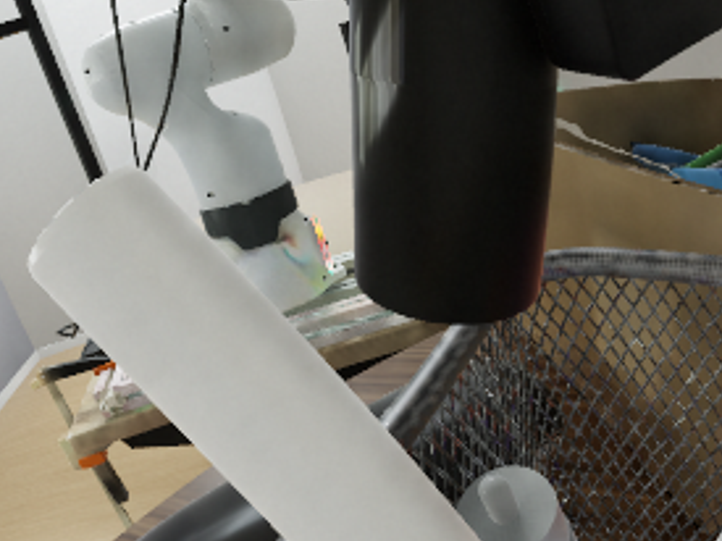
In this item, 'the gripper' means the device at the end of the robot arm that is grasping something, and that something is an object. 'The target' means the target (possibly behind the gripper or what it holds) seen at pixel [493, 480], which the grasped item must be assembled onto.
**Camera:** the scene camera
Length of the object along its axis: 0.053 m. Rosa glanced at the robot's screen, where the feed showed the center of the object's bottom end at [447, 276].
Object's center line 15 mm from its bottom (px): [452, 132]
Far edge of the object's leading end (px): [443, 237]
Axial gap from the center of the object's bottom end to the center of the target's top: 28.1 mm
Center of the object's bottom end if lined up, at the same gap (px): [465, 268]
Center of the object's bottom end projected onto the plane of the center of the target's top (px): [479, 488]
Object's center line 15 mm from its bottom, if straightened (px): [416, 130]
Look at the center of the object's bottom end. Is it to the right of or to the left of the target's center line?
Left
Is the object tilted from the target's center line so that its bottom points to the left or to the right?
Left
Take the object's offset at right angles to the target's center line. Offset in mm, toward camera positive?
1.3 mm
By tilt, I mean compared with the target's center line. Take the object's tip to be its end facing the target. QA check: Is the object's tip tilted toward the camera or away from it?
The tip is tilted 6.1° away from the camera.
